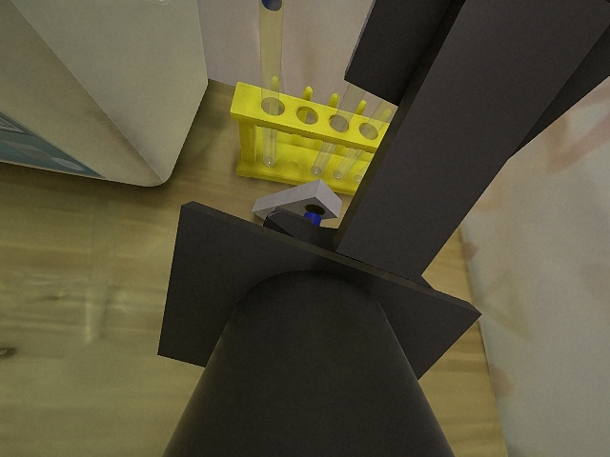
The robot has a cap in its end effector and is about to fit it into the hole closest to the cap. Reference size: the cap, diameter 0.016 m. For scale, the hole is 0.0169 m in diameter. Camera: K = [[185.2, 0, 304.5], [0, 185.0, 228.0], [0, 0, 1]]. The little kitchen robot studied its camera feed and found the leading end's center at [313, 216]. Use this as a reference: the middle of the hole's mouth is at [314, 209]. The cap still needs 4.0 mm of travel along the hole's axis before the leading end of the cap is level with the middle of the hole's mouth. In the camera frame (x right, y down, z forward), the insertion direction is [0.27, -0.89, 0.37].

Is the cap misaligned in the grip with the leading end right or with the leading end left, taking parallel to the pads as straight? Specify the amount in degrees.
Unclear from this view: probably between 34° left and 44° right. A closer look or another angle would help.

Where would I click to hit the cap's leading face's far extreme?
[312, 219]

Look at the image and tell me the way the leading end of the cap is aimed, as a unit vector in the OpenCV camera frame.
[0.27, -0.92, 0.28]

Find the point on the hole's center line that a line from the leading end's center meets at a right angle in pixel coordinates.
[313, 213]

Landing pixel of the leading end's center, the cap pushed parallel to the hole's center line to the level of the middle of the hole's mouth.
[314, 212]
